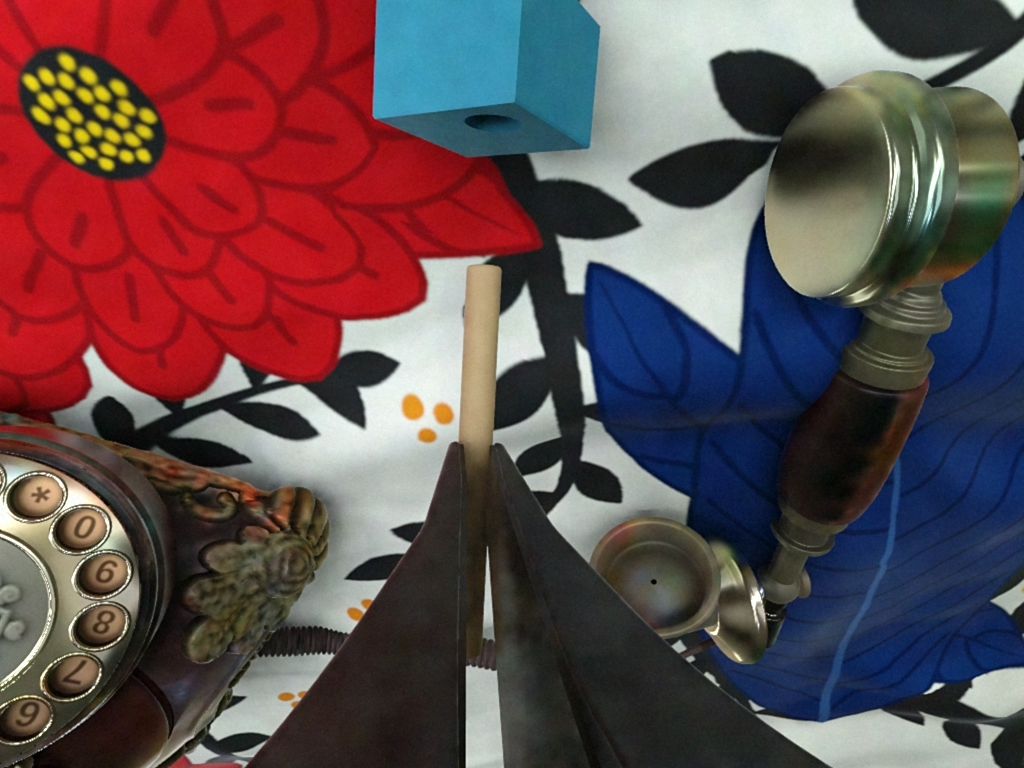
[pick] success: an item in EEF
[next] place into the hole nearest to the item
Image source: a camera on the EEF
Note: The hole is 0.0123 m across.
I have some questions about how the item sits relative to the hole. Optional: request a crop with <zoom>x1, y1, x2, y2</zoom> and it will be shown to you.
<zoom>260, 0, 690, 430</zoom>
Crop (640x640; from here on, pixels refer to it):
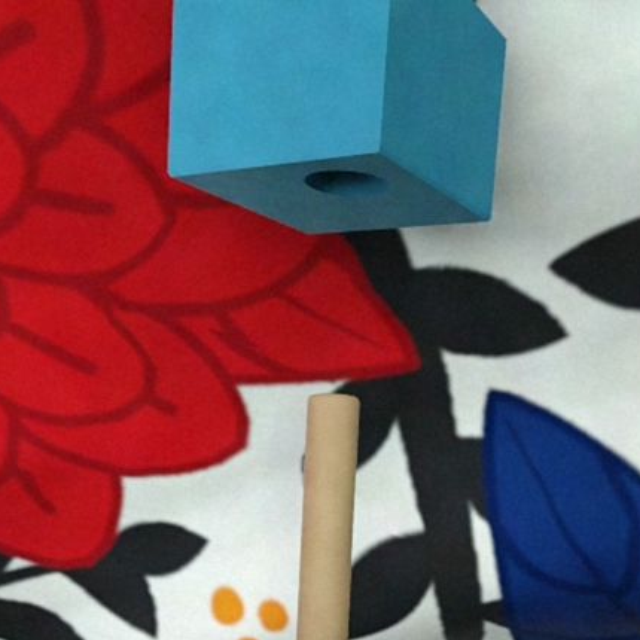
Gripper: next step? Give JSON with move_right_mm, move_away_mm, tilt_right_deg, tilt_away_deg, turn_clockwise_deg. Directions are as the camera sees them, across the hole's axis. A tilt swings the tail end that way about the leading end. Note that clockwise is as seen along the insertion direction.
{"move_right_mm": 0.2, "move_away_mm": -4.4, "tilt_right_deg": -1, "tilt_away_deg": 4, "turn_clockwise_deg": 0}
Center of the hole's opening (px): (348, 184)
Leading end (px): (333, 396)
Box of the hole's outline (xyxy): [303, 170, 392, 197]
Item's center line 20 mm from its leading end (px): (327, 530)
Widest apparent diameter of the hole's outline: 89 px
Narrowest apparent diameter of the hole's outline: 26 px
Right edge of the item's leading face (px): (360, 397)
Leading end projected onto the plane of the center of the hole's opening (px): (346, 193)
